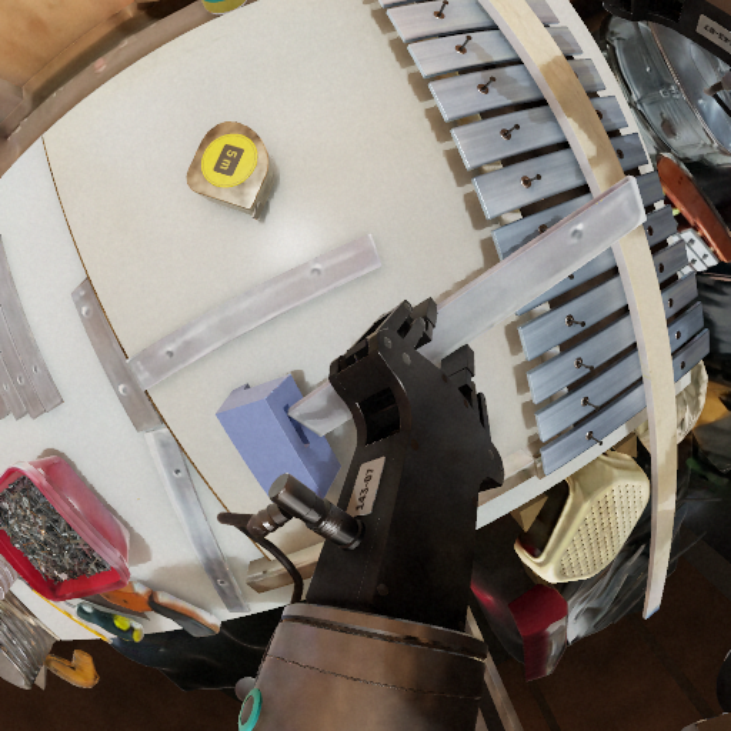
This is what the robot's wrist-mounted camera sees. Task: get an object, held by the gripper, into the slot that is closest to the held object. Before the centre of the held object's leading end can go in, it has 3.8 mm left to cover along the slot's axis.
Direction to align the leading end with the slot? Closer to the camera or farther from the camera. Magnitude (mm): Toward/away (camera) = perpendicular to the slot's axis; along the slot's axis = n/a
3.8 mm closer
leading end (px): (304, 423)

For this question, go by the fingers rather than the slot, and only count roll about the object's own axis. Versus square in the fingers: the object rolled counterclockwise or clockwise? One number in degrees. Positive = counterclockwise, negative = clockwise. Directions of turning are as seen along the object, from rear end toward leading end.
+14
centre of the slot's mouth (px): (296, 426)

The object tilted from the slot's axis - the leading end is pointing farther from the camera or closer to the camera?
farther
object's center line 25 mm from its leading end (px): (331, 406)
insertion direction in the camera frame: [-0.87, 0.28, 0.42]
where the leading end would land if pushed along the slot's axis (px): (300, 424)

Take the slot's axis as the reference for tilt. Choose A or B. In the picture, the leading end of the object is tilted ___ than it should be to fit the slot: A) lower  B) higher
A

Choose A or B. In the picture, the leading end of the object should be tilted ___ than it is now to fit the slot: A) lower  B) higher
B
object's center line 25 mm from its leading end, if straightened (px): (335, 416)

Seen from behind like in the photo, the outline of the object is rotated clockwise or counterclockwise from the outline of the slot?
counterclockwise
